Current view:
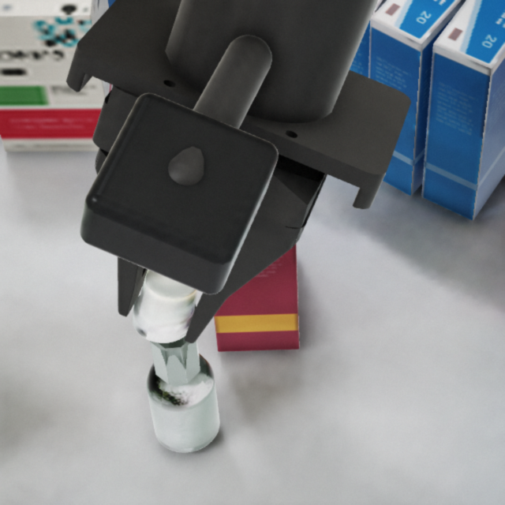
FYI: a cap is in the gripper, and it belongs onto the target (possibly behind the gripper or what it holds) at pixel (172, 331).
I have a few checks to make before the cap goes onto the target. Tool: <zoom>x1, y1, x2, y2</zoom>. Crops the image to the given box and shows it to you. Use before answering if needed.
<zoom>110, 240, 250, 380</zoom>
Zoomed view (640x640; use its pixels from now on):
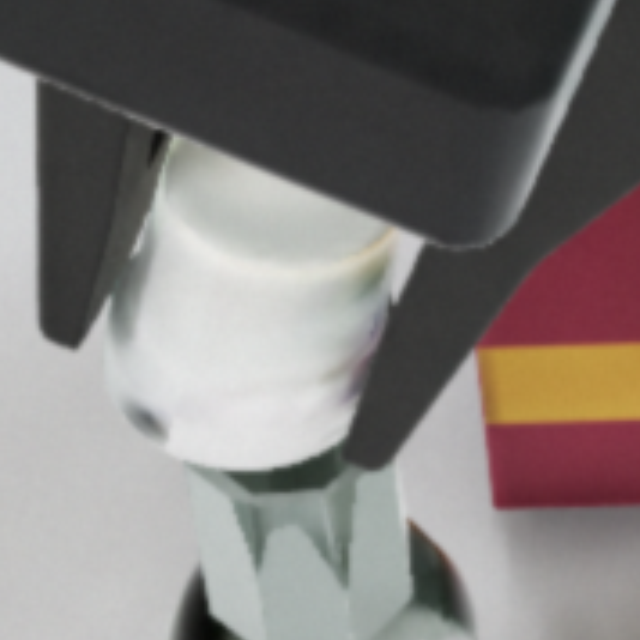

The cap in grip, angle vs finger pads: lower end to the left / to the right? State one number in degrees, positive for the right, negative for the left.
1

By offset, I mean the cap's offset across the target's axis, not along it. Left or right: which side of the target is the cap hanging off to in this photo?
left

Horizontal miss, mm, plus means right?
-3 mm

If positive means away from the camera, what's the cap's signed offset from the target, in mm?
+2 mm

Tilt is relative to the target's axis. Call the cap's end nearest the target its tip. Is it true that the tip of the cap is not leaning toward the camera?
Yes

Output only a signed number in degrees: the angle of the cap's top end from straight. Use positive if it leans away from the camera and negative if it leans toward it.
-6
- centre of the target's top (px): (286, 419)
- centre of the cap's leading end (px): (242, 361)
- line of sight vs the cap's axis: 29 degrees
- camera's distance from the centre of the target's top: 56.6 cm
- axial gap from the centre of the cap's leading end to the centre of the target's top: 6 mm
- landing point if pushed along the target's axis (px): (249, 400)
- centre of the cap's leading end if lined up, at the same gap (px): (280, 380)
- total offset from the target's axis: 4 mm
